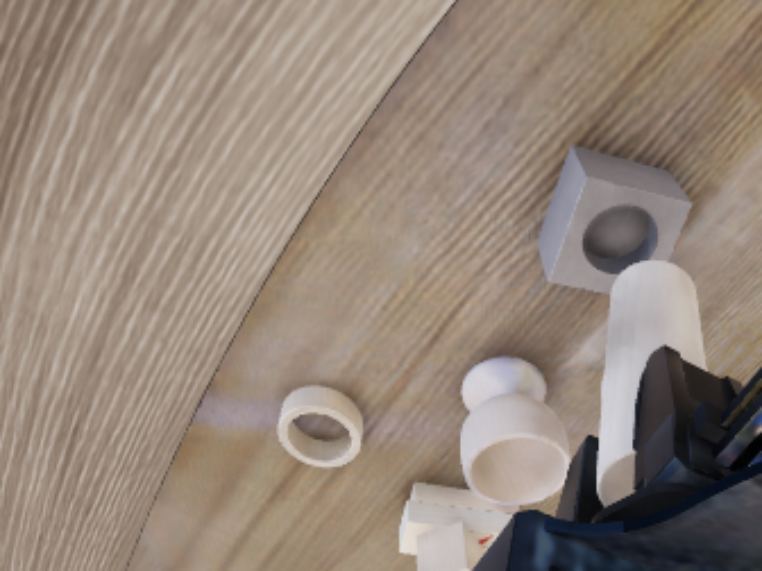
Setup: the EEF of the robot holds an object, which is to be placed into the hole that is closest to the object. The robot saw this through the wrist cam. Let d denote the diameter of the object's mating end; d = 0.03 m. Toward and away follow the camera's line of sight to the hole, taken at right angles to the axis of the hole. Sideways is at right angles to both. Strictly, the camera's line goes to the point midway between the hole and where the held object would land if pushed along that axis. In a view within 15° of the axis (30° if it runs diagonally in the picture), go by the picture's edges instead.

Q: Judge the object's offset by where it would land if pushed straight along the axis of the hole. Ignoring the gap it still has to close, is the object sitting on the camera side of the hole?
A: No
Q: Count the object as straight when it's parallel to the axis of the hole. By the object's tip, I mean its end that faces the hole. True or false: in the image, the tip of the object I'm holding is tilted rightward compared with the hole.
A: True
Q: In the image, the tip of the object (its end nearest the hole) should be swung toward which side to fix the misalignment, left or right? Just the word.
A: left
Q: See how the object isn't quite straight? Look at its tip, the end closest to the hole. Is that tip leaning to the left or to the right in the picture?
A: Right
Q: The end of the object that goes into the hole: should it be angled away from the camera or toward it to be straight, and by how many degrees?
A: Toward the camera, 8.9°
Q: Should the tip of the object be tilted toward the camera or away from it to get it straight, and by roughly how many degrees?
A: Toward the camera, 8.9°
